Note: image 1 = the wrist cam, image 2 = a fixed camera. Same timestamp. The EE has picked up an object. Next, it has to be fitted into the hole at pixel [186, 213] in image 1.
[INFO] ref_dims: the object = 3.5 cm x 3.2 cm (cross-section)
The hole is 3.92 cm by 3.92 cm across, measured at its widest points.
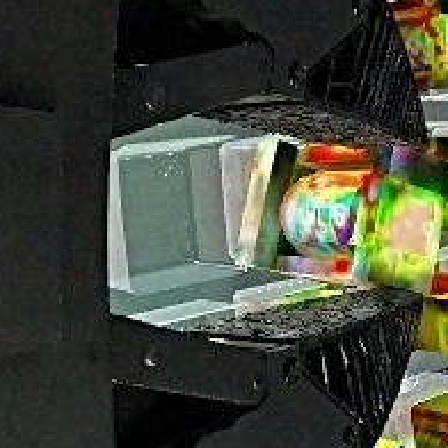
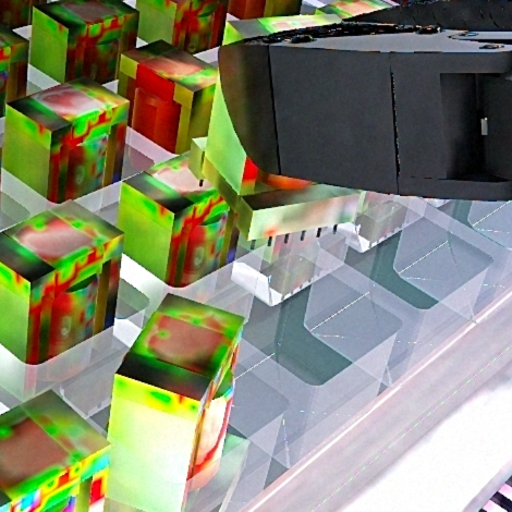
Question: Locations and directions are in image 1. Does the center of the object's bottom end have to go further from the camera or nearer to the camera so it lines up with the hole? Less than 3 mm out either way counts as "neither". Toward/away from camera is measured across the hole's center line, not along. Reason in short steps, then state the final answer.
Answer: Image 1: leading end at (289,216), hole at (186,213)
Image 2: leading end at (266,209), hole at (304,315)
Let g be the gap along the axis, d the offset away from image 1's camera, and s the offset downward in image 1
s ≈ 0.8 mm
In image 1 it looks 29.0 mm out along the axis: 0.44 g + 0.9 d = 29.0
In image 2 it looks 25.2 mm out along the axis: 0.79 g + 0.39 d + 0.48 s = 25.2
Solving: g = 20.4 mm, d = 22.2 mm
So: Nearer
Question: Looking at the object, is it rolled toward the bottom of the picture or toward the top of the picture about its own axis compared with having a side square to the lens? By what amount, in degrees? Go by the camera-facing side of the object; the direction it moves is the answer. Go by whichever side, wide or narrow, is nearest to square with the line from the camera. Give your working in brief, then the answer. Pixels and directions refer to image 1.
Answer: Across its leading end, its midline runs from (280,263) to (299,170)
Square to the camera, that would run from (287,264) to (291,169)
So it's rolled about 12° toward the top of the picture
So: Up, 12°
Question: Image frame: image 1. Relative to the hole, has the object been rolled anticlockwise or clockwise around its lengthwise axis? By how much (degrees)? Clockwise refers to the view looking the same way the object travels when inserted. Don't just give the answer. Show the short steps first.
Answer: Across its leading end, its midline runs from (280,263) to (299,170)
Matched to the hole, that would run from (293,263) to (285,169)
So it's rolled about 20° clockwise
So: Clockwise, 20°
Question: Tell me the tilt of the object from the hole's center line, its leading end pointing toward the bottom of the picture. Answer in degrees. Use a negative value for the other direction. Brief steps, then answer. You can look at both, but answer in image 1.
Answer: Leading end at (289,216)
50 mm back along its center line: (406,219)
If it were straight, that would be at (406,218)
The difference has a component of 0.9 px toward the bottom of the picture
At about 4.33 px/mm, that's 0.9 / 4.33 = 0.2 mm
Its rear end leans asin(0.2 / 50) = 0° that way
So: 0
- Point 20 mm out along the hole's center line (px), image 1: (219,213)
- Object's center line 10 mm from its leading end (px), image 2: (272,178)
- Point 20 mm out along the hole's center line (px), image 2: (318,255)
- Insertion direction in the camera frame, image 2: [-0.18, 0.83, 0.53]
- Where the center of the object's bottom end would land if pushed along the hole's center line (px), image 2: (253,270)
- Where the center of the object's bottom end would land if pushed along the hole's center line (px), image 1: (251,216)
